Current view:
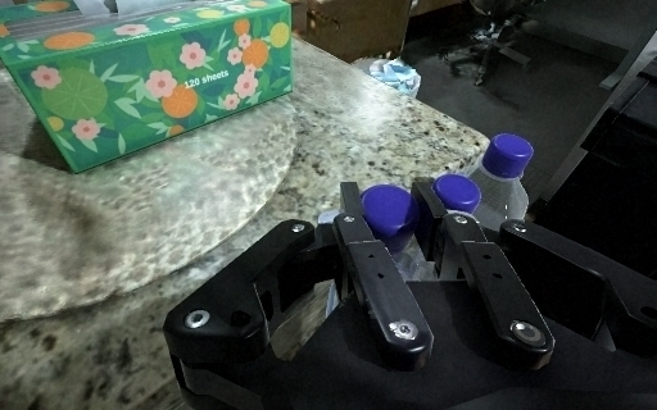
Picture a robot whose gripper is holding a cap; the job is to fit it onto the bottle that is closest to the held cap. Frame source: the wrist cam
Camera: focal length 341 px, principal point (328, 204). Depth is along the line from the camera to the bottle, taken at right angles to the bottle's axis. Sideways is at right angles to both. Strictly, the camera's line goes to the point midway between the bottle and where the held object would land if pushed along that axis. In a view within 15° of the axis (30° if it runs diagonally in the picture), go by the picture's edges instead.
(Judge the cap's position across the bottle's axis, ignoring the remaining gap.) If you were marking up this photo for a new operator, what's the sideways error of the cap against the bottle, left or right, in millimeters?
Left, 13 mm
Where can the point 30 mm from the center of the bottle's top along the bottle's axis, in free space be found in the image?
(411, 228)
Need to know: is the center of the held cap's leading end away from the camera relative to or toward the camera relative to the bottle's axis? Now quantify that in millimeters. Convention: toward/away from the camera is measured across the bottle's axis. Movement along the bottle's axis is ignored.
away, 9 mm
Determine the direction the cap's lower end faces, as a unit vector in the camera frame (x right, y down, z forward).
[-0.05, 0.64, 0.77]
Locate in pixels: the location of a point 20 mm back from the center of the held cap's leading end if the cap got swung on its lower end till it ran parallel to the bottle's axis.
(389, 203)
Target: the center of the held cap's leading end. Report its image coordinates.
(381, 230)
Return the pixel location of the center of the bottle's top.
(397, 267)
